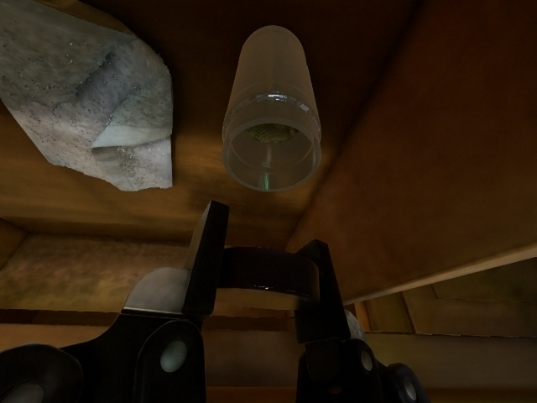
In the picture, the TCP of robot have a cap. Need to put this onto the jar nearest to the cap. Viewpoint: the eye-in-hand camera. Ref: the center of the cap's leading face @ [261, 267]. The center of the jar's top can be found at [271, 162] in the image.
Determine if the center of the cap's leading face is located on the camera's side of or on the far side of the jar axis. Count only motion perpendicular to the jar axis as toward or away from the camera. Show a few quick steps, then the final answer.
Leading end at [261, 267], jar at [271, 162]
Gap along the axis ≈ 33.5 mm
Pushed straight on, it lands at [264, 199]
Its miss has a component of 36.7 px away from the camera
Scale that way ≈ 1.45 px/mm
Offset = 36.7 / 1.45 = 25.3 mm
Answer: far side

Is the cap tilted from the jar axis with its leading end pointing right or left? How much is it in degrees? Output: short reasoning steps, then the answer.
Leading end at [261, 267]
10 mm back along its center line: [258, 295]
If it were straight, that would be at [260, 295]
The difference has a component of 1.7 px left
At about 2.69 px/mm, that's 1.7 / 2.69 = 0.6 mm
Its tail end leans asin(0.6 / 10) = 3° that way, so its leading end points right
Answer: right, 3 deg

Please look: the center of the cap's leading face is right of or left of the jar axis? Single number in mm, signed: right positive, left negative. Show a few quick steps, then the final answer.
Leading end at [261, 267], jar at [271, 162]
Gap along the axis ≈ 33.5 mm
Pushed straight on, it lands at [264, 199]
Its miss has a component of 5.2 px left
Scale that way ≈ 2.24 px/mm
Offset = 5.2 / 2.24 = 2.3 mm
Answer: -2.3
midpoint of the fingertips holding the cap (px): [264, 231]
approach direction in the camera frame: [0.02, -0.82, 0.57]
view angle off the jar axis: 44 deg
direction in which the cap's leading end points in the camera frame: [0.08, -0.82, 0.57]
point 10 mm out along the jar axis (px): [270, 182]
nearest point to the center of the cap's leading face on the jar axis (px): [269, 243]
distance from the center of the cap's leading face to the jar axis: 25.4 mm
